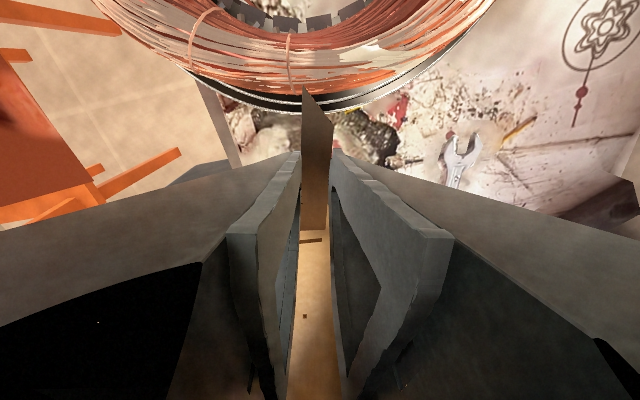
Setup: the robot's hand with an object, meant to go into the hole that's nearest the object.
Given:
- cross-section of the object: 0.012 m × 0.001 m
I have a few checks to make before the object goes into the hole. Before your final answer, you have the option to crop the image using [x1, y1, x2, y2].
[250, 140, 390, 280]
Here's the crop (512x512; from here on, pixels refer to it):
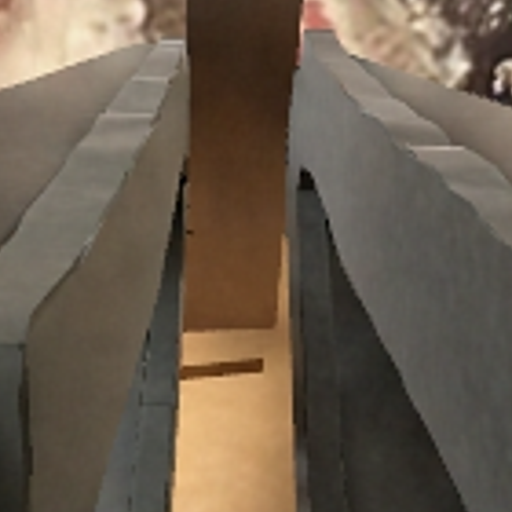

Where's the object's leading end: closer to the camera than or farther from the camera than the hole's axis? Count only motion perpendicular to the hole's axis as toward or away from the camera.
Farther

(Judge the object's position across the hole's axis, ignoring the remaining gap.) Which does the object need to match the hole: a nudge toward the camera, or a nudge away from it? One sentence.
It needs a nudge toward the camera.

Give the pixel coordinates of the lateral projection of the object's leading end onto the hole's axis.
(204, 351)

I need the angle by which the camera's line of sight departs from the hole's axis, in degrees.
37

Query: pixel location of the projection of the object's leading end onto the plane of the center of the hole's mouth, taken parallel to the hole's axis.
(233, 346)

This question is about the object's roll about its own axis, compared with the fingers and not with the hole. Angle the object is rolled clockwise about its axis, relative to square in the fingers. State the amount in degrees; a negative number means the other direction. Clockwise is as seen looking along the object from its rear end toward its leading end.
-3

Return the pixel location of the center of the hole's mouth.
(211, 370)

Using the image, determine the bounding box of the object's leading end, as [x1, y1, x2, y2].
[178, 322, 275, 332]

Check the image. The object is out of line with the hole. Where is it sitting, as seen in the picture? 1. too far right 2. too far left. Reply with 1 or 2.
1

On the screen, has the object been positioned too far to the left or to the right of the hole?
It has been positioned too far to the right.

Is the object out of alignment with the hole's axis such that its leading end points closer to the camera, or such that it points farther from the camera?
Farther

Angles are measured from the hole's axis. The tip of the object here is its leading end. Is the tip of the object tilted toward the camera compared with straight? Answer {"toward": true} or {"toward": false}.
{"toward": false}

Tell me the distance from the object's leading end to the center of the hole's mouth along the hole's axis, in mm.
4.0

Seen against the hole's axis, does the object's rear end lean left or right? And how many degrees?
10° right

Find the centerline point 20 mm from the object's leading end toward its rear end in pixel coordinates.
(230, 221)

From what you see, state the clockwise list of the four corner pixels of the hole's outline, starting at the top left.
(161, 368), (263, 358), (263, 372), (159, 382)
